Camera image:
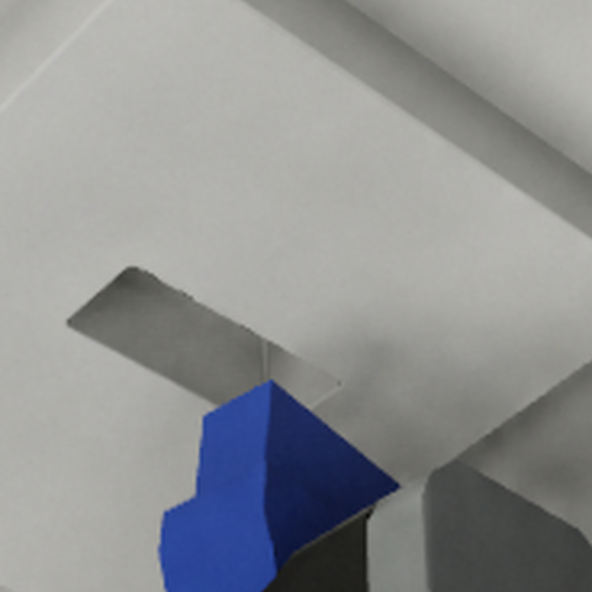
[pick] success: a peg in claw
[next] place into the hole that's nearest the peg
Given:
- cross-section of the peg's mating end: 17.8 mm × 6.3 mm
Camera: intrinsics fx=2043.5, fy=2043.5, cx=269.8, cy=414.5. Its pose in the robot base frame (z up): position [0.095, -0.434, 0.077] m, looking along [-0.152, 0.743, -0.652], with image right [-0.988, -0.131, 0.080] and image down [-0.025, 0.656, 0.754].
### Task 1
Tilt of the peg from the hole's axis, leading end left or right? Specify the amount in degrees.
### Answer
Right, 8°
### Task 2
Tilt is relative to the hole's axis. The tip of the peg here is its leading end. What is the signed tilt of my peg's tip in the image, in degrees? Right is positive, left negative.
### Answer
8°
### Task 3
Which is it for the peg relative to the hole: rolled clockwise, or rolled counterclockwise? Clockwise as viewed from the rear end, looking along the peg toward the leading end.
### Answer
Clockwise
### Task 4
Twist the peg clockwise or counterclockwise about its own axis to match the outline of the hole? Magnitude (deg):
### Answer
Counterclockwise, 7°
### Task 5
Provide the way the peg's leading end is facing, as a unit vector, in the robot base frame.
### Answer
[-0.14, -0.02, -0.99]
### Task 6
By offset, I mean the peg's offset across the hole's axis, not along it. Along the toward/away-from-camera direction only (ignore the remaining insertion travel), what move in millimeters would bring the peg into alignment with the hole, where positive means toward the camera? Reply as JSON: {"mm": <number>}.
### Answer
{"mm": 1}
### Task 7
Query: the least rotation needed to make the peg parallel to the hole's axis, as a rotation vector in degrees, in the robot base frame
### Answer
[1, -8, 0]
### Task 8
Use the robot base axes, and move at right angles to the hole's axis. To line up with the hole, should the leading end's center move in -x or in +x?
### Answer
+x
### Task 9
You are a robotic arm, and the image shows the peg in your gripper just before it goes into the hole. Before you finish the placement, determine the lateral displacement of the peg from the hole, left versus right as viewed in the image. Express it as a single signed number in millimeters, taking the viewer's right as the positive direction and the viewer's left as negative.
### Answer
+7 mm
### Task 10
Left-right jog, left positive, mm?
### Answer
7 mm
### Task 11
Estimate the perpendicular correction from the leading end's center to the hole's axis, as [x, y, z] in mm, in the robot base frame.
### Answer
[7.3, 0.4, 0.0]
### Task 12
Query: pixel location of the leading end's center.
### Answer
(319, 464)
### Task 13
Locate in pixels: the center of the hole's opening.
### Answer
(206, 355)
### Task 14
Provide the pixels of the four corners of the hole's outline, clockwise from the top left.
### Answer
(62, 325), (131, 264), (343, 383), (274, 437)
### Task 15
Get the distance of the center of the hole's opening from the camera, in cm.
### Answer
15.0 cm
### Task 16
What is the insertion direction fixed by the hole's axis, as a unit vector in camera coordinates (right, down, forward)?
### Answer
[-0.08, -0.75, 0.65]
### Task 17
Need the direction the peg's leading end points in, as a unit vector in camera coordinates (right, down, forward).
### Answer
[0.06, -0.76, 0.65]
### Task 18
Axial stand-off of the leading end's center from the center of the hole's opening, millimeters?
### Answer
11 mm
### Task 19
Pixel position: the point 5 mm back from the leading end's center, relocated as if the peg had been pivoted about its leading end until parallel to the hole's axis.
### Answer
(326, 520)
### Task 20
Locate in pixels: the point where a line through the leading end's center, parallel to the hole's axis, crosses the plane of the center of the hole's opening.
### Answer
(306, 354)
